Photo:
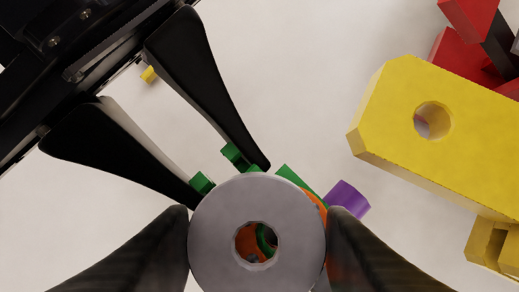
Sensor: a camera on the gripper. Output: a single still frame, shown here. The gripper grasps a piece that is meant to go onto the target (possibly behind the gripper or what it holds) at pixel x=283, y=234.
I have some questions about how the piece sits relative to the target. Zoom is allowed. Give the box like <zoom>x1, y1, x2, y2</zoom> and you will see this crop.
<zoom>150, 42, 400, 292</zoom>
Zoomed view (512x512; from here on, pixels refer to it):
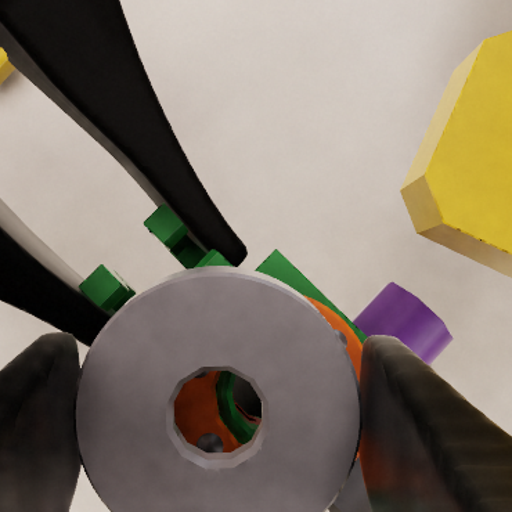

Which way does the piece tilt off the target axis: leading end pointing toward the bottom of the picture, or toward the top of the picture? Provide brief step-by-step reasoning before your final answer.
Leading end at (218, 397)
10 mm back along its center line: (217, 416)
If it were straight, that would be at (218, 404)
The difference has a component of 12.5 px toward the bottom of the picture
At about 6.39 px/mm, that's 12.5 / 6.39 = 2.0 mm
Its rear end leans asin(2.0 / 10) = 12° that way, so its leading end points toward the top of the picture
=> up

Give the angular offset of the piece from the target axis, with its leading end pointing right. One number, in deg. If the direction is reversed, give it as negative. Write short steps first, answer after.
Leading end at (218, 397)
10 mm back along its center line: (217, 416)
If it were straight, that would be at (218, 404)
The difference has a component of 0.7 px left
At about 6.17 px/mm, that's 0.7 / 6.17 = 0.1 mm
Its rear end leans asin(0.1 / 10) = 1° that way, so its leading end points right
=> 1

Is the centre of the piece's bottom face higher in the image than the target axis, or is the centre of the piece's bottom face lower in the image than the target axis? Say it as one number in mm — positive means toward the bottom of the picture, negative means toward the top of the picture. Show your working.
Leading end at (218, 397), target at (273, 393)
Gap along the axis ≈ 9.7 mm
Pushed straight on, it lands at (218, 392)
Its miss has a component of 1.3 px toward the top of the picture
Scale that way ≈ 5.39 px/mm
Offset = 1.3 / 5.39 = 0.2 mm
=> -0.2

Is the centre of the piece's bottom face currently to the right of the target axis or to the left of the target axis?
left
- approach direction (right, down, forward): [0.00, 0.17, 0.99]
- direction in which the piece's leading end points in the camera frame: [0.01, -0.03, 1.00]
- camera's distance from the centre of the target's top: 13.3 cm
